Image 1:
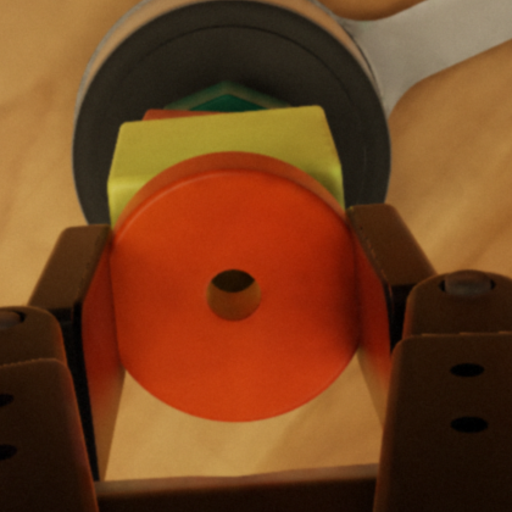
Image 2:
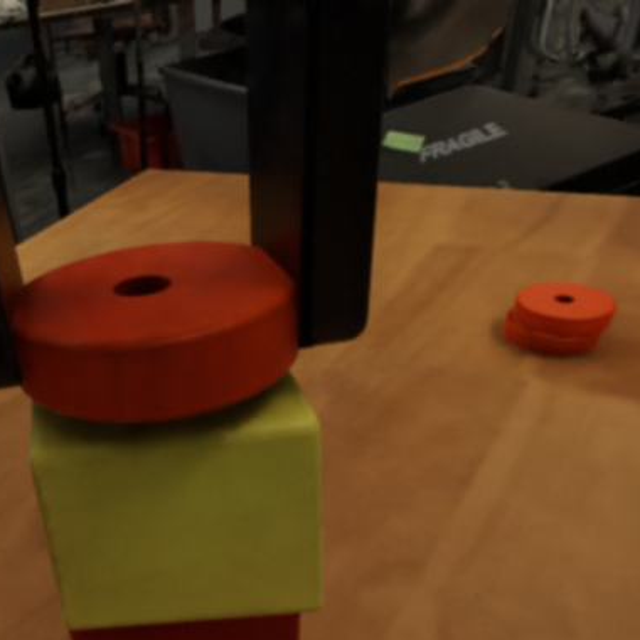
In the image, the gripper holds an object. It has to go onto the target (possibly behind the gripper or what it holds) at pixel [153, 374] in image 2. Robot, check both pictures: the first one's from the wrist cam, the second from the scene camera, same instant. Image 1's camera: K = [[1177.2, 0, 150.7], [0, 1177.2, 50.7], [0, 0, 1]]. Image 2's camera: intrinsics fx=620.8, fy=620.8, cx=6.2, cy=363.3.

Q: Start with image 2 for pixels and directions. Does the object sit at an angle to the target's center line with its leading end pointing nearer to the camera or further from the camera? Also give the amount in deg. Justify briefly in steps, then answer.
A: If it were straight, the object would be seen about 56° from end-on
It's seen about 65° from end-on
Its back end leans 65 - 56 = 9° further from the camera, so its leading end points nearer to the camera
Final answer: 9° nearer

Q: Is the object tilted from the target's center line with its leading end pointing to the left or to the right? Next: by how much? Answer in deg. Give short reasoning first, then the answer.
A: Leading end at (150, 355)
10 mm back along its center line: (141, 284)
If it were straight, that would be at (142, 289)
The difference has a component of 0.5 px to the left
At about 8.14 px/mm, that's 0.5 / 8.14 = 0.1 mm
Its back end leans asin(0.1 / 10) = 1° that way, so its leading end points to the right
Final answer: 1° right
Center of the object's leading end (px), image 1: (232, 271)
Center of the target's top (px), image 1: (231, 265)
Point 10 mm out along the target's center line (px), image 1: (232, 282)
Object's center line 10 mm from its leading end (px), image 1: (234, 299)
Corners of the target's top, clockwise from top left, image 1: (105, 179), (341, 159), (358, 351), (124, 368)
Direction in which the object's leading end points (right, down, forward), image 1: [0.05, -0.19, 0.98]
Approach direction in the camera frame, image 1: [0.06, -0.05, 1.00]
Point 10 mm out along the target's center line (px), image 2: (145, 310)
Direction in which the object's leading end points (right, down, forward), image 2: [0.20, 0.89, 0.41]
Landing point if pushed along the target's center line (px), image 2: (152, 373)
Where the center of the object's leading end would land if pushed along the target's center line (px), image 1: (232, 266)
